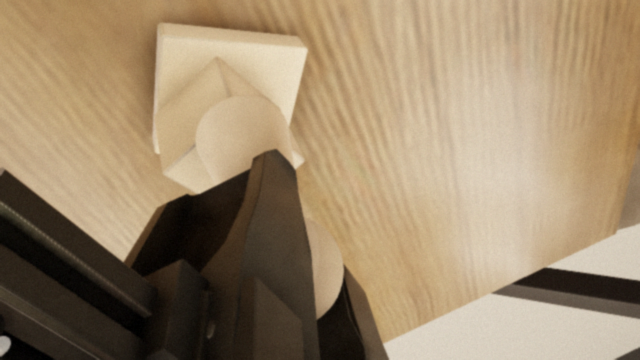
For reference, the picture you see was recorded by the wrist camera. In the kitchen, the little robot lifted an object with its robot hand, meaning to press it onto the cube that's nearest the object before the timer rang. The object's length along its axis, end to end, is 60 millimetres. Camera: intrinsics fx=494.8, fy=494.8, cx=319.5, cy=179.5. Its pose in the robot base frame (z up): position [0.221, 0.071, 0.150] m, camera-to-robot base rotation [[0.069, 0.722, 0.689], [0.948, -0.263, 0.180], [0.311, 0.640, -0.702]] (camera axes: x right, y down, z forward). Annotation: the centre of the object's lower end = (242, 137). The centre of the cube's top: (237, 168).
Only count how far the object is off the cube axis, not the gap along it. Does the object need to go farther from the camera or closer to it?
Farther from the camera, by 15.3 mm.
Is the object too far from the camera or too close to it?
Too close to the camera, by 15.3 mm.
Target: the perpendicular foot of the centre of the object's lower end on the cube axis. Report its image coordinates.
(241, 182)
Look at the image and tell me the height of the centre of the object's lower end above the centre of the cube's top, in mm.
6.6 mm
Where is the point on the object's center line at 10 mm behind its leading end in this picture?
(249, 156)
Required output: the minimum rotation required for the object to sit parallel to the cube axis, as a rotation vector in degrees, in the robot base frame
[-1, 7, 0]
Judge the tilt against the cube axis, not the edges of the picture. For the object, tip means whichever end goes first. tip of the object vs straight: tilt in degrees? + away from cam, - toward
+7°
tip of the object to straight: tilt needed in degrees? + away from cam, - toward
-7°
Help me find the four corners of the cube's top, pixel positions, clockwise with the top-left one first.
(160, 175), (235, 105), (306, 161), (238, 219)
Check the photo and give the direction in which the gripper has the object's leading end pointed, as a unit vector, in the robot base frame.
[0.12, 0.02, -0.99]
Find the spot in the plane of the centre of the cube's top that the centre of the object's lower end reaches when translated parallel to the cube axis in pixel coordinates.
(238, 123)
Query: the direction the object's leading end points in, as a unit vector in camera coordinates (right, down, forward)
[-0.28, -0.55, 0.78]
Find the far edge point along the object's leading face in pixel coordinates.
(254, 173)
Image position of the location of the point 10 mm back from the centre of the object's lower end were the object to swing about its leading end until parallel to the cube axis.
(251, 160)
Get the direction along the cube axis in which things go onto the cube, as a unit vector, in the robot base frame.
[0.00, 0.00, -1.00]
